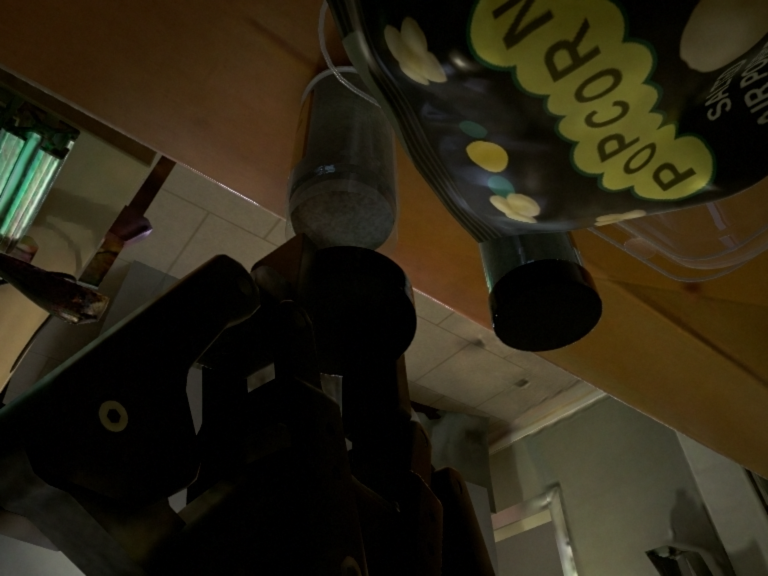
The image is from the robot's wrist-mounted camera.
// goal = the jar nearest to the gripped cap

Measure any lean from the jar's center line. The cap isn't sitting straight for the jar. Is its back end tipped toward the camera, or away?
Toward
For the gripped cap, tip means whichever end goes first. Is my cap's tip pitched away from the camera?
Yes.
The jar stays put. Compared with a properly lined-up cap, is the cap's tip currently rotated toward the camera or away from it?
The tip is rotated 8° away from the camera.
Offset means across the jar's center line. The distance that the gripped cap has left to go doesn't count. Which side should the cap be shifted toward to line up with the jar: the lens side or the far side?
the lens side
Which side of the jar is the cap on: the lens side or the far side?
the far side
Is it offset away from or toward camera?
Away
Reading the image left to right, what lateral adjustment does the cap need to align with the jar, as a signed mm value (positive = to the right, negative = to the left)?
-2.1 mm
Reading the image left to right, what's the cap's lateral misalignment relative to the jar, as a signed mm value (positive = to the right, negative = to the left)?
+2.1 mm
